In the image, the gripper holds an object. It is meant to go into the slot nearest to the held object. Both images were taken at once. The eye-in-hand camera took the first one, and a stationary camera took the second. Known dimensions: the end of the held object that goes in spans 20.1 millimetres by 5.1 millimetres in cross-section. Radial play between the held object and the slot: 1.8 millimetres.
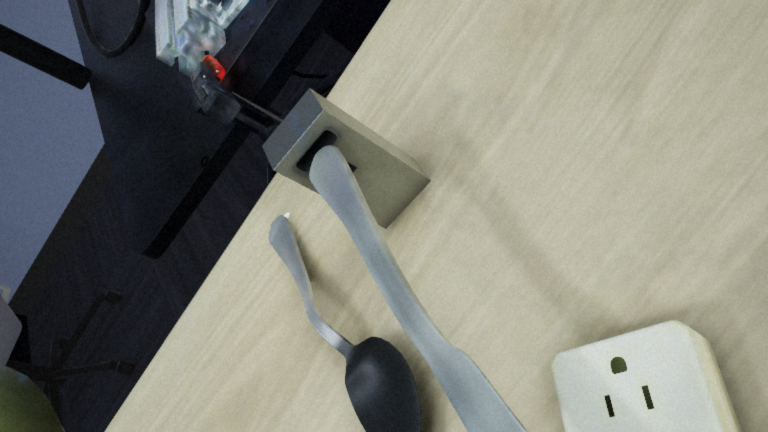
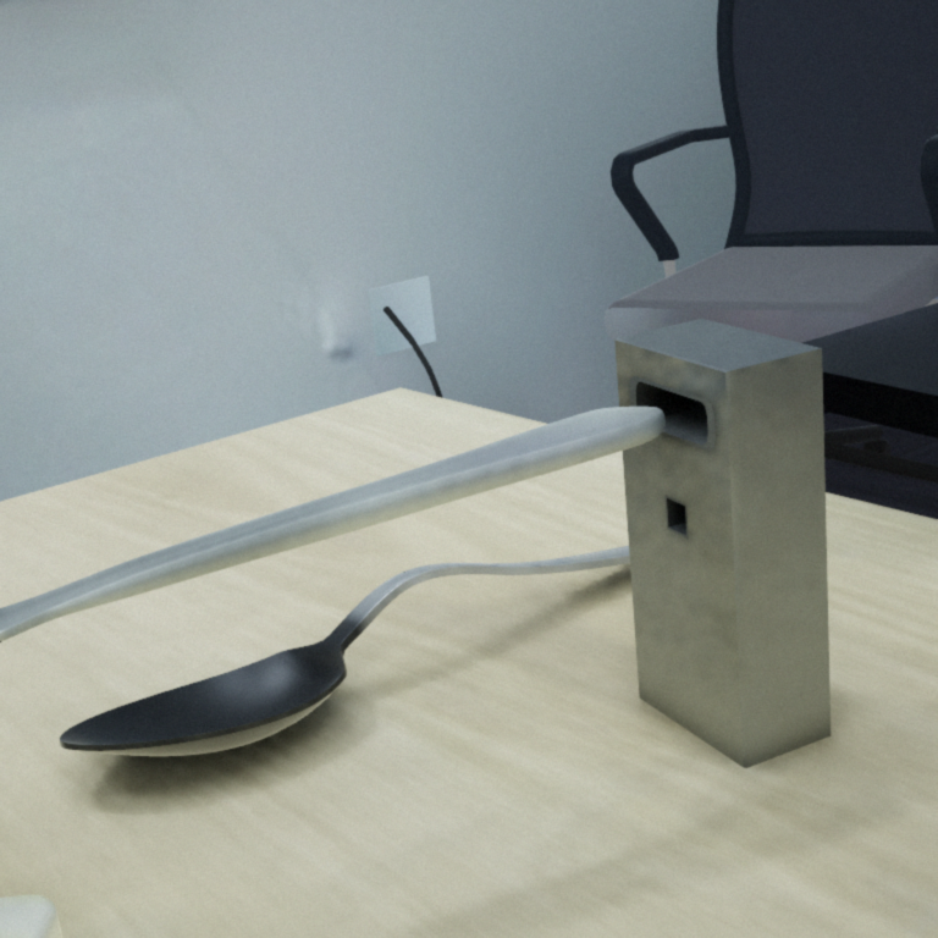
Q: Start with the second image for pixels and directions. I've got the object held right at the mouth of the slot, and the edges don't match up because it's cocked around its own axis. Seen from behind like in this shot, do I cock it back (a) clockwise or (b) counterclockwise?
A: a

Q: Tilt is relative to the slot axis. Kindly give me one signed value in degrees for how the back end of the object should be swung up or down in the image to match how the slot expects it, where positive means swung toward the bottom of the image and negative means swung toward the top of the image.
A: -3°

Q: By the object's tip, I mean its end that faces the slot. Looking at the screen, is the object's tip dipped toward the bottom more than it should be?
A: No
